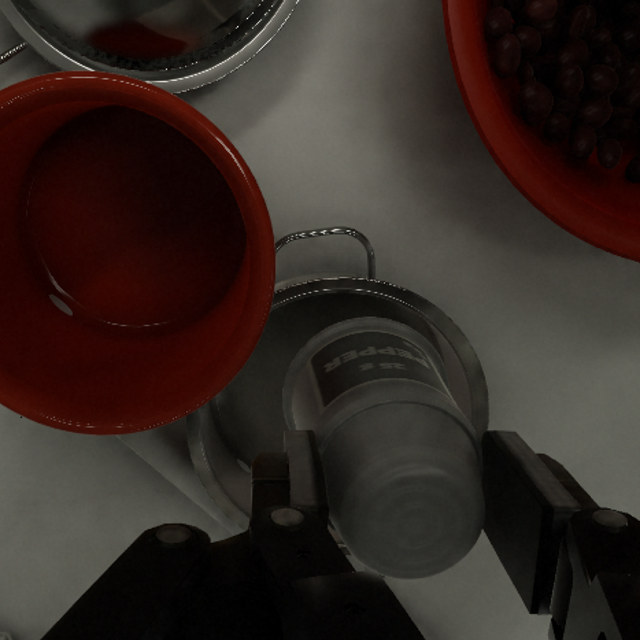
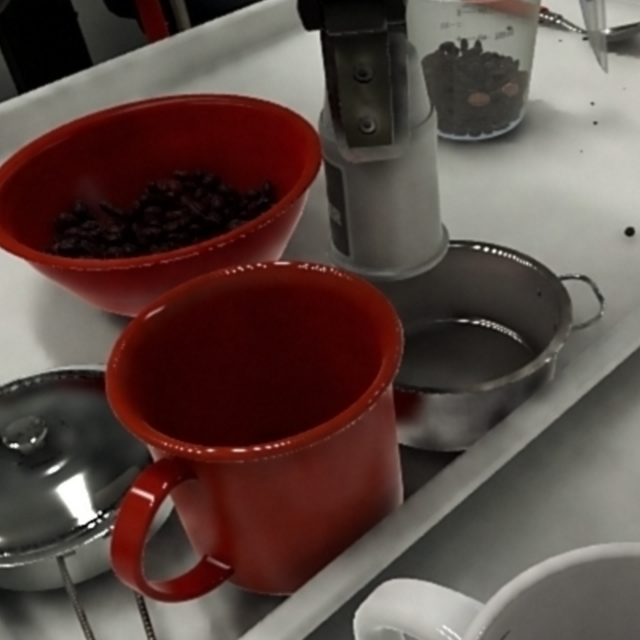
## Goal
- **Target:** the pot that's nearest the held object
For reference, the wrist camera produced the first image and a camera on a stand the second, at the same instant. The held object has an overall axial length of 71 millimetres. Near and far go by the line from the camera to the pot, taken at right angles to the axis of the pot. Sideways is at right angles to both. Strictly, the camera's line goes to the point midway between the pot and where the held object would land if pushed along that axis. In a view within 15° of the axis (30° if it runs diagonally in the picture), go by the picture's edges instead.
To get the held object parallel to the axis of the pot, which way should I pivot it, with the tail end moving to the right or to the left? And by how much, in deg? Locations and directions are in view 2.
0°
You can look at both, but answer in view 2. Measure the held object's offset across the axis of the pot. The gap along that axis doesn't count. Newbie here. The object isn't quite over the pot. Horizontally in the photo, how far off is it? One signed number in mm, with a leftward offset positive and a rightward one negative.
+21.2 mm
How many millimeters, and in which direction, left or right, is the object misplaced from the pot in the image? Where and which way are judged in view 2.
21.2 mm, left
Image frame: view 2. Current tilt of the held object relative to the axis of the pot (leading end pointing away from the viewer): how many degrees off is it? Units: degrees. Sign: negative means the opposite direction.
1
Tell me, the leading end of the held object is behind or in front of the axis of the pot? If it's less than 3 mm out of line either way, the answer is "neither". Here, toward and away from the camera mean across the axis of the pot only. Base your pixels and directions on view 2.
behind
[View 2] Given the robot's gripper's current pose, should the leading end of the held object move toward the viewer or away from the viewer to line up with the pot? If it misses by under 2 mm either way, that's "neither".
toward
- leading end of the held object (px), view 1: (364, 395)
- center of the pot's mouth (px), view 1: (337, 426)
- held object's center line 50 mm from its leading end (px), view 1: (396, 476)
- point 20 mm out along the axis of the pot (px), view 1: (345, 452)
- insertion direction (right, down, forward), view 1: [0.01, -0.35, 0.94]
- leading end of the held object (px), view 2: (387, 245)
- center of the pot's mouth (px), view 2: (446, 308)
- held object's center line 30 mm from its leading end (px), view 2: (381, 171)
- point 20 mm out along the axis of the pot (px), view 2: (445, 266)
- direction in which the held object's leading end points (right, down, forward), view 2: [0.07, 0.66, 0.75]
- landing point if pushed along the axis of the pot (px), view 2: (393, 306)
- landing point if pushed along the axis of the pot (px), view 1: (350, 364)
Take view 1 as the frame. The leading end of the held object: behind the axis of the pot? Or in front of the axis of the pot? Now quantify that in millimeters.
in front, 18.7 mm
